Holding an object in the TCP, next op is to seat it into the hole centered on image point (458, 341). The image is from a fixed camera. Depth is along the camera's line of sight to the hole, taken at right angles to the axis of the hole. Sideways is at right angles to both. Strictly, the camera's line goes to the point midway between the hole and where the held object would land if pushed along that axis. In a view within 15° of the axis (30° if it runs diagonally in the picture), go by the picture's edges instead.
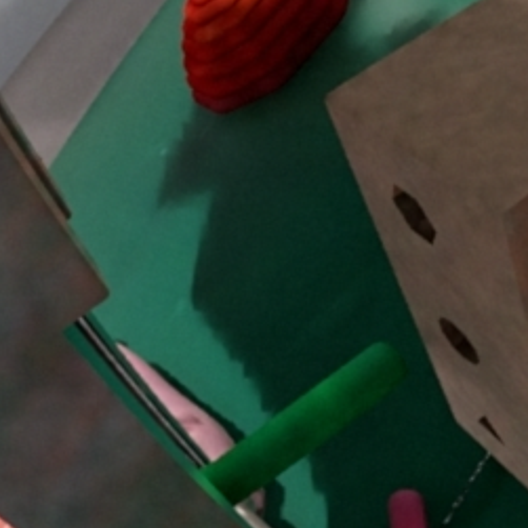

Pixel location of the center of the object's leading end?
x=398, y=355

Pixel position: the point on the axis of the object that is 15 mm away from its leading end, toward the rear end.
x=298, y=430

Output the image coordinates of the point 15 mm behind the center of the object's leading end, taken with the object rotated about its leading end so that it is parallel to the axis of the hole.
x=299, y=431

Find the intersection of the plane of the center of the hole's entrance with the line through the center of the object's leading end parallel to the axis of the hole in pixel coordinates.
x=427, y=333

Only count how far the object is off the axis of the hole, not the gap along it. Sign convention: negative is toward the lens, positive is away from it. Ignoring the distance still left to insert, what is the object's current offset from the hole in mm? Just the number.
9.3

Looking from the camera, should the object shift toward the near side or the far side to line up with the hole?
Near side

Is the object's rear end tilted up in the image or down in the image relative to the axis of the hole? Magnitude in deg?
0°
